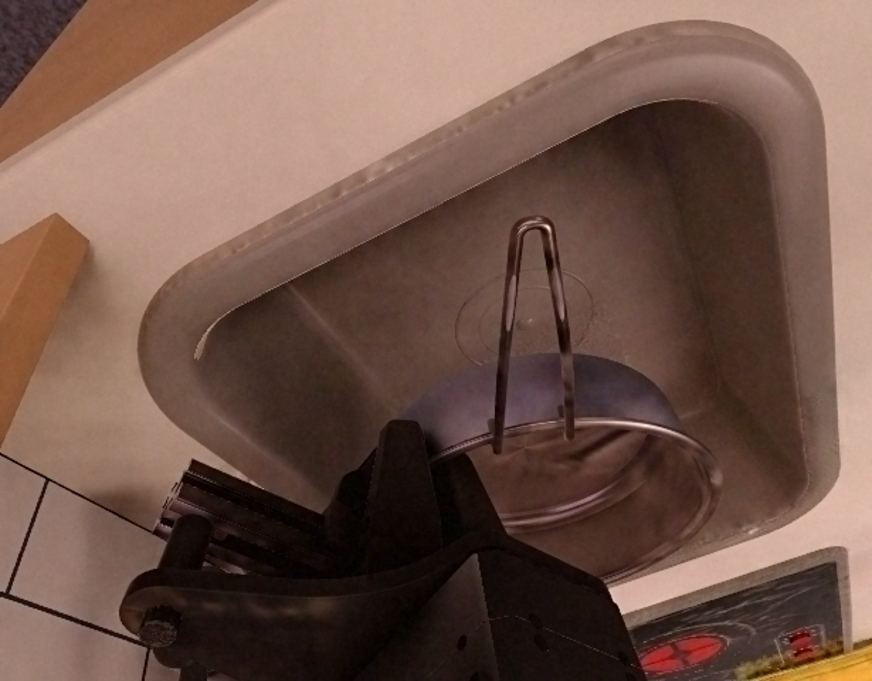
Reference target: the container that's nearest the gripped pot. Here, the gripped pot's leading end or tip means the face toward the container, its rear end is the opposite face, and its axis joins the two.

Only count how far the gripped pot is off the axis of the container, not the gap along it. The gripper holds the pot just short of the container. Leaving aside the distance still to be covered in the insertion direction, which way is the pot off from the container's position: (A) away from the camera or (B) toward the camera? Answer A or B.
B
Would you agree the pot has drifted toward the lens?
Yes
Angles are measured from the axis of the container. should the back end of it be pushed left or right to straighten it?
right
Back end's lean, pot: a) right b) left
b
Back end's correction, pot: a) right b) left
a
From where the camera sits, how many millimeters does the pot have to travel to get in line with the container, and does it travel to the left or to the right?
11.6 mm, to the right
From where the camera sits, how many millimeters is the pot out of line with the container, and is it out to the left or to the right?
11.6 mm, to the left
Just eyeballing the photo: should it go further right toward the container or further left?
It should go further right.
